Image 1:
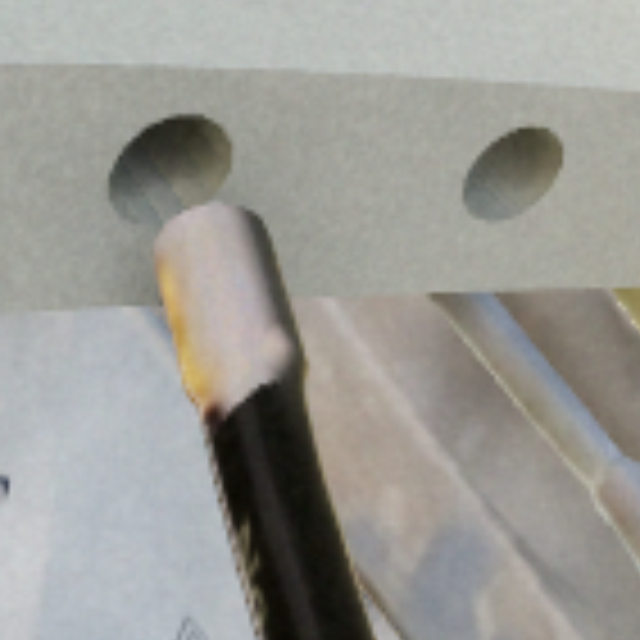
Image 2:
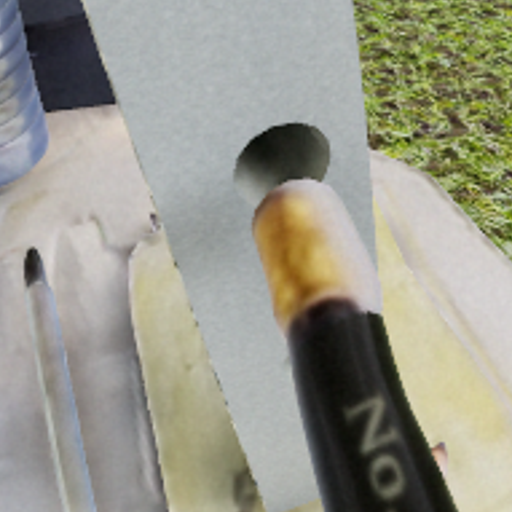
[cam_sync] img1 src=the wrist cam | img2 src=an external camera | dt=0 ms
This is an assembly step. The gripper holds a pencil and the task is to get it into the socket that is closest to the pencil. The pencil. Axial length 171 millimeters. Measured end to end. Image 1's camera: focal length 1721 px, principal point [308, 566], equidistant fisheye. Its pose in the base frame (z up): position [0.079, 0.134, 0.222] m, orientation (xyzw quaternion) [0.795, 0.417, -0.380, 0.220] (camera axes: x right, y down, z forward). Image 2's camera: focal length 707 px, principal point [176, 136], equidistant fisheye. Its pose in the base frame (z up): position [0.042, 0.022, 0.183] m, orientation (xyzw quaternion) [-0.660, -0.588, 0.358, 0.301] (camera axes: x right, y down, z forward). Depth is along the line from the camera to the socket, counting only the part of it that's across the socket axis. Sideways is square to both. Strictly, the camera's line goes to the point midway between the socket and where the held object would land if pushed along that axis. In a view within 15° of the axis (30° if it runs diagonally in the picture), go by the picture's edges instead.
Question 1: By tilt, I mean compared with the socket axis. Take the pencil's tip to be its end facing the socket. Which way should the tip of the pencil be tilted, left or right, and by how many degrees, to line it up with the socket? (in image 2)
Left, 4 degrees
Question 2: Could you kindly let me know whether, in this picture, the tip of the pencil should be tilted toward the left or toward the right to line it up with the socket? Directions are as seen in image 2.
The tip should be tilted toward the left.
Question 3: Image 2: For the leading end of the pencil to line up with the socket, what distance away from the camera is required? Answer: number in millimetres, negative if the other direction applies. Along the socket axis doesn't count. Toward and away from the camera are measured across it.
-0.1
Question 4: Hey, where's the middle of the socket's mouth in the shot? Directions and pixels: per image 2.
[282, 167]
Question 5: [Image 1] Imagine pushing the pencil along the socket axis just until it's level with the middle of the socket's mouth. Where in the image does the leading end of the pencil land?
[171, 186]
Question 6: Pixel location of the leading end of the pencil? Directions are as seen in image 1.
[208, 241]
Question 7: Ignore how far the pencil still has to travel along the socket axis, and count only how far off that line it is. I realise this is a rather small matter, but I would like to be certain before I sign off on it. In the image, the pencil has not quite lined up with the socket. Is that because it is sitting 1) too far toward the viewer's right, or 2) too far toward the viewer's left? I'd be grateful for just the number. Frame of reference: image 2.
2
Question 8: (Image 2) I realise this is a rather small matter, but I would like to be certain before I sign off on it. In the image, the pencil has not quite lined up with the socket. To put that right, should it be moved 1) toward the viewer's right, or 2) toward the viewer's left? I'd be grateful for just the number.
1
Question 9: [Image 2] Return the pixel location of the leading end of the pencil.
[296, 218]
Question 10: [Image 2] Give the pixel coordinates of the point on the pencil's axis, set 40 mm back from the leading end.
[402, 472]
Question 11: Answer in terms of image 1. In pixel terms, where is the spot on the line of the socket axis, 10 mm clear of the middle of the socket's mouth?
[211, 229]
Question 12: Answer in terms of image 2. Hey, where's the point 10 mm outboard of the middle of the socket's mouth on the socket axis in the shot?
[311, 212]
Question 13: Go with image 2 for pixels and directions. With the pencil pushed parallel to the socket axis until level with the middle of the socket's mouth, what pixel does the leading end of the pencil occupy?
[270, 175]
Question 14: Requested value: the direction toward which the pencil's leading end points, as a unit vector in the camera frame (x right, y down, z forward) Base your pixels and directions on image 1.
[-0.25, -0.80, 0.55]
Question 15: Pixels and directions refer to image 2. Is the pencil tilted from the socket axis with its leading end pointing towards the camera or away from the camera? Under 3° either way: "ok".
away
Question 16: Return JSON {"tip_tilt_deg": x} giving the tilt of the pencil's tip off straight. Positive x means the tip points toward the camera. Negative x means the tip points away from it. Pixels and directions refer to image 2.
{"tip_tilt_deg": -12}
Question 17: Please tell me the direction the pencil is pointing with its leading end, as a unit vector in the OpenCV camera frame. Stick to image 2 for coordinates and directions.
[-0.08, -0.42, 0.91]
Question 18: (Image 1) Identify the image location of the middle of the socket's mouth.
[171, 171]
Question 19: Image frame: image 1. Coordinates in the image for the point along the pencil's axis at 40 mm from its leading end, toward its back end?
[311, 562]
